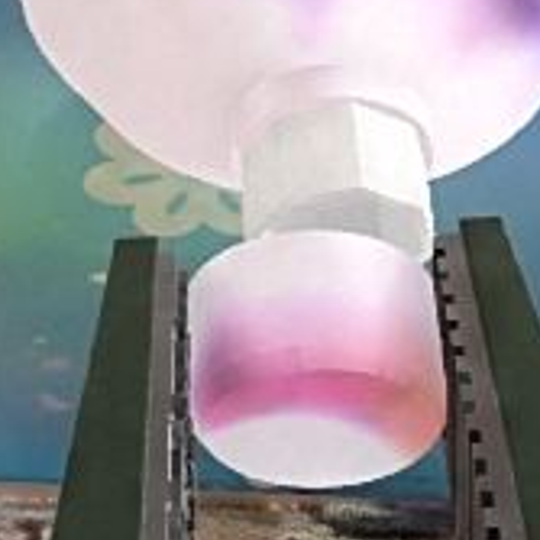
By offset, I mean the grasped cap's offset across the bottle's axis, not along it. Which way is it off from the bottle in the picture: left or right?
Left
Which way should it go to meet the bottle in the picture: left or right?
Right
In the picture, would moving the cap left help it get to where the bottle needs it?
No
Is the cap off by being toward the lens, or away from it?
Toward the lens, 5 mm.
